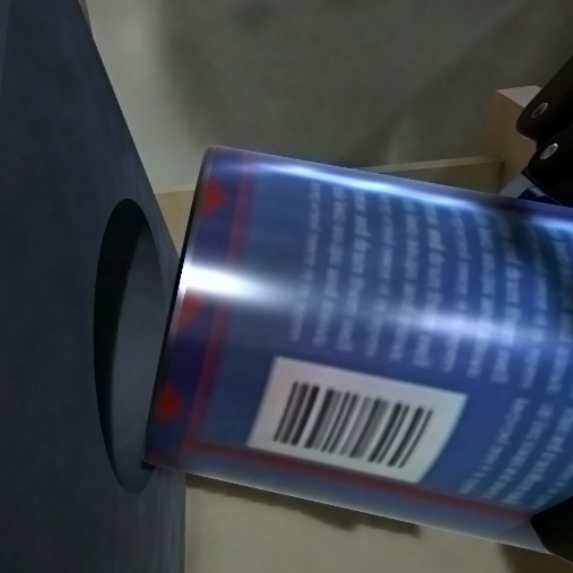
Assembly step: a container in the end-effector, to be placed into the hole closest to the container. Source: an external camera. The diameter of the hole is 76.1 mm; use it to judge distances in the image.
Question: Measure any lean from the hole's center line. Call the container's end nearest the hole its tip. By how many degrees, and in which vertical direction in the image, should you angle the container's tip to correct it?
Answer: 13° down
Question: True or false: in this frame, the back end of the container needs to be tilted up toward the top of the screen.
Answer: True
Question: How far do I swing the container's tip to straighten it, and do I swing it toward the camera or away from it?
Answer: 9°, away from the camera
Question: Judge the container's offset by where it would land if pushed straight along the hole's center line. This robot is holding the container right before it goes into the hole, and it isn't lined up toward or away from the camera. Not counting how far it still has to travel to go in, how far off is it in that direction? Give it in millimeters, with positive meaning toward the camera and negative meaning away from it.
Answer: +10.0 mm
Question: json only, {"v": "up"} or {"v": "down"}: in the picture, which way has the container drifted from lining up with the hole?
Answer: {"v": "up"}
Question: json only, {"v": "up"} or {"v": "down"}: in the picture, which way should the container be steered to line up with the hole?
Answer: {"v": "down"}
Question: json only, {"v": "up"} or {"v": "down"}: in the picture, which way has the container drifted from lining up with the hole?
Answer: {"v": "up"}
